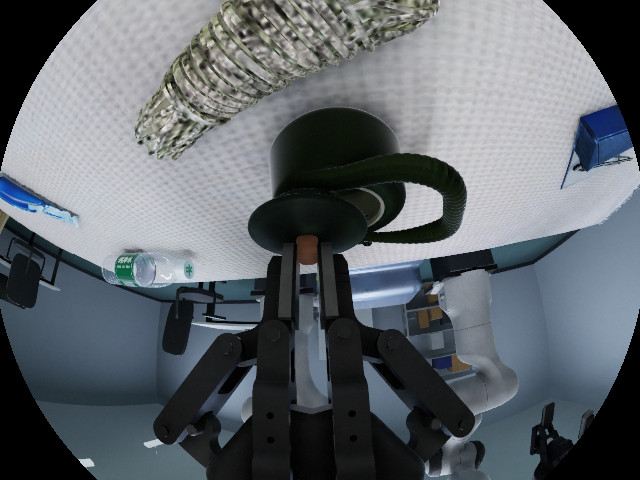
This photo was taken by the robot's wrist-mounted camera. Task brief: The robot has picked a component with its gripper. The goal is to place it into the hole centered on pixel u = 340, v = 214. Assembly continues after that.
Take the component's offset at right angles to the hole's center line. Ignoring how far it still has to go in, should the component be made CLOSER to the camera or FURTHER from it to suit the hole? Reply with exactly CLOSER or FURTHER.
FURTHER

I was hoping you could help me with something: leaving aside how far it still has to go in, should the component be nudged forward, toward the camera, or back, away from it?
back

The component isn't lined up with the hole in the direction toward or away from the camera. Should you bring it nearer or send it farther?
Farther

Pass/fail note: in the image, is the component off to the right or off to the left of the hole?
Off to the left

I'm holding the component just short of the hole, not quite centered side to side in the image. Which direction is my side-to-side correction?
Rightward.

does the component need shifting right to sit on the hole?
yes
